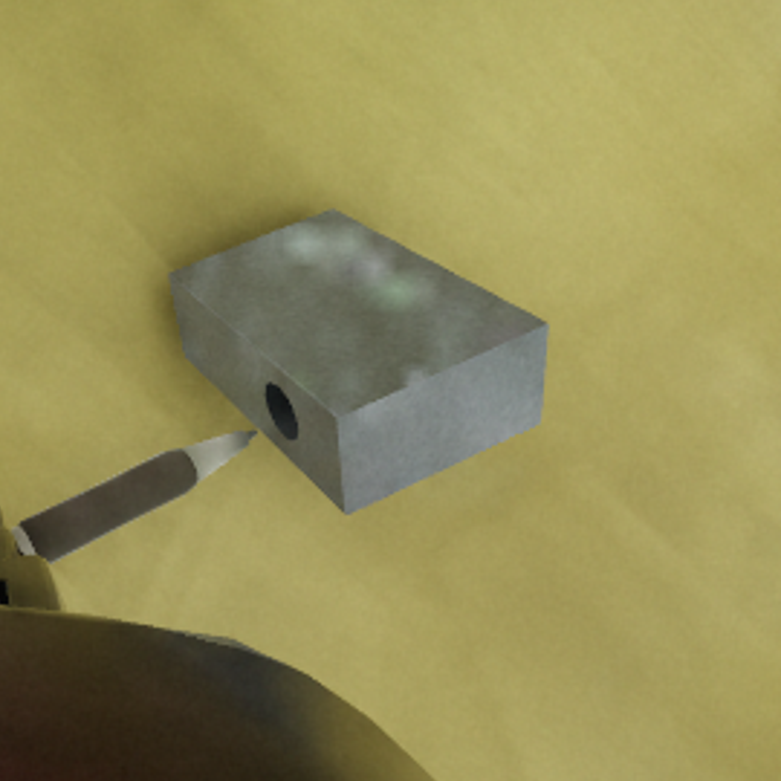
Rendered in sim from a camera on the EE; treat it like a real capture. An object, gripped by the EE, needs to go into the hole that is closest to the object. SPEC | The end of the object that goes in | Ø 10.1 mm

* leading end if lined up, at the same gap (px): (262, 420)
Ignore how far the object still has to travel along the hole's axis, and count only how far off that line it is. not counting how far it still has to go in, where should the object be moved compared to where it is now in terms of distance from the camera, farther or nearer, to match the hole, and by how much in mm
nearer, 7.0 mm
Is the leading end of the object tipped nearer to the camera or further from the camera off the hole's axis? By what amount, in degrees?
9° further
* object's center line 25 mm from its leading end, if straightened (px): (154, 477)
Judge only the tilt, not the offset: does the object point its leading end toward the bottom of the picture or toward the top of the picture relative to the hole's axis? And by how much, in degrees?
2° up
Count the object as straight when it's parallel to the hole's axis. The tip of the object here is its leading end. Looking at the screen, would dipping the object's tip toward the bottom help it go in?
Yes
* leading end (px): (255, 432)
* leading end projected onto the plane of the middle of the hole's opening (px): (274, 423)
